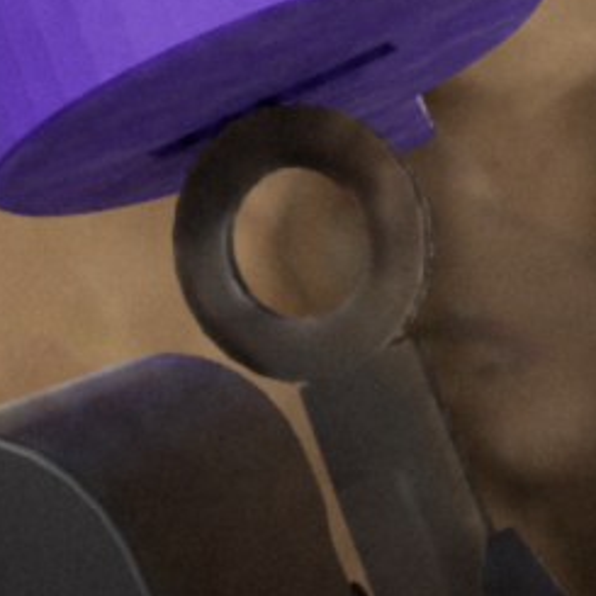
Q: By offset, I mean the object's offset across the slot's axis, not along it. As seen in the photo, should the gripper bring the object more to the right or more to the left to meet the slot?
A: It should bring it more to the right.
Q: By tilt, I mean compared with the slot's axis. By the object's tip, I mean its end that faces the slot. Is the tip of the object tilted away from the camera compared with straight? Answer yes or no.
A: no
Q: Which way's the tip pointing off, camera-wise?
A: Toward the camera.
